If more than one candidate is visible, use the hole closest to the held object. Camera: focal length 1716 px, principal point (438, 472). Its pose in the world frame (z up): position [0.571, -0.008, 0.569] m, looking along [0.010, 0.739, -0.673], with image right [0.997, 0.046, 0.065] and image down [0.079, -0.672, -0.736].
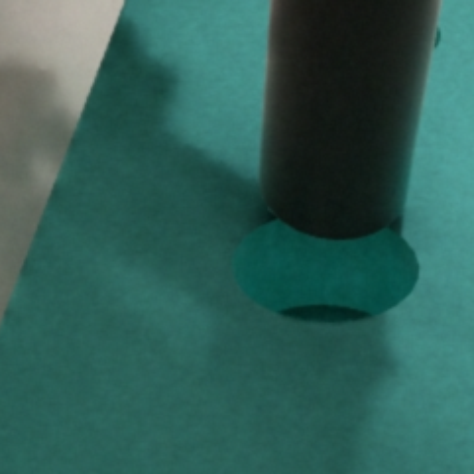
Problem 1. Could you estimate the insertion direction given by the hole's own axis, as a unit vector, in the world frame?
[0.00, 0.00, -1.00]
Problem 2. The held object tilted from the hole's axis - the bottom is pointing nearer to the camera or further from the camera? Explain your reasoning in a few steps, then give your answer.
Bottom at (333, 184)
20 mm back along its center line: (348, 64)
If it were straight, that would be at (337, 38)
The difference has a component of 20.7 px nearer to the camera
At about 4.28 px/mm, that's 20.7 / 4.28 = 4.8 mm
Its tail end leans asin(4.8 / 20) = 14° that way, so its bottom points further from the camera
=> Further
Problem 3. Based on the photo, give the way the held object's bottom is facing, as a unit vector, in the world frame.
[-0.08, 0.24, -0.97]
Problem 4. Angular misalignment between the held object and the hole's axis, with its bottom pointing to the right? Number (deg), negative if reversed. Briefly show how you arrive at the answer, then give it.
Bottom at (333, 184)
20 mm back along its center line: (348, 64)
If it were straight, that would be at (337, 38)
The difference has a component of 11.3 px to the right
At about 8.65 px/mm, that's 11.3 / 8.65 = 1.3 mm
Its tail end leans asin(1.3 / 20) = 4° that way, so its bottom points to the left
=> -4
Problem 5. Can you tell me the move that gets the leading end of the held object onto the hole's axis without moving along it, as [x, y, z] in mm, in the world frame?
[0.4, -13.6, 0.0]
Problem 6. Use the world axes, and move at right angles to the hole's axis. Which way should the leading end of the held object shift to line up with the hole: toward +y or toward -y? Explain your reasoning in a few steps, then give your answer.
Move to the right ≈ -0.6 mm, along [1.00, 0.08, 0.00]
Move further from the camera ≈ -13.5 mm, along [-0.08, 1.00, 0.00]
y: -0.6 × 0.08 + -13.5 × 1.0 = -13.5 mm
=> -y
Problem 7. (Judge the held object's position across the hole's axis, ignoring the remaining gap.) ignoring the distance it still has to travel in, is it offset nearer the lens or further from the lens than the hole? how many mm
further from the lens, 13.5 mm
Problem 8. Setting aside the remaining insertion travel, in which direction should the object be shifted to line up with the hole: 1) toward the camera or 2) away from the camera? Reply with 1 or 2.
1
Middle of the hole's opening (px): (325, 265)
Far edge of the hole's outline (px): (327, 212)
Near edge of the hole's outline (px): (324, 322)
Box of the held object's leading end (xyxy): [257, 129, 408, 241]
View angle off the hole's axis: 54°
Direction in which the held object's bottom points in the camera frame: [-0.14, 0.55, 0.83]
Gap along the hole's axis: 2.7 mm
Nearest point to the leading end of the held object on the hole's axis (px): (326, 246)
